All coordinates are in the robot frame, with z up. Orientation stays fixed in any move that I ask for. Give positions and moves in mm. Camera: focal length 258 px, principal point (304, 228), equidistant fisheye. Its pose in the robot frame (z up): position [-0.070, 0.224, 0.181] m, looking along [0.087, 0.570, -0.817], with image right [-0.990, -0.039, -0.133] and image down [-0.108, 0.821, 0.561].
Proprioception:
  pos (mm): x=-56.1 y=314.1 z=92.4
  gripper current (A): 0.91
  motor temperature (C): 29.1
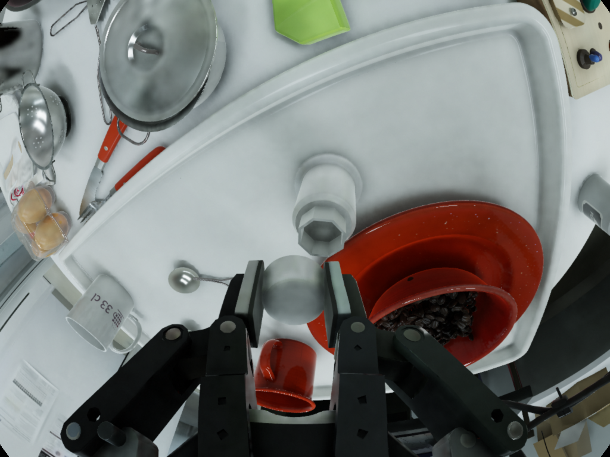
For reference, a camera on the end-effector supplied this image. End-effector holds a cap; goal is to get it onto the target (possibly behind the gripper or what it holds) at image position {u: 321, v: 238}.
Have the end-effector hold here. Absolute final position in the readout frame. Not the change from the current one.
x=-56.1 y=314.1 z=92.4
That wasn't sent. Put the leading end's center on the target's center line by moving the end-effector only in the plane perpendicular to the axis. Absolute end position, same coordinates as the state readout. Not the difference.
x=-66.7 y=301.0 z=92.4
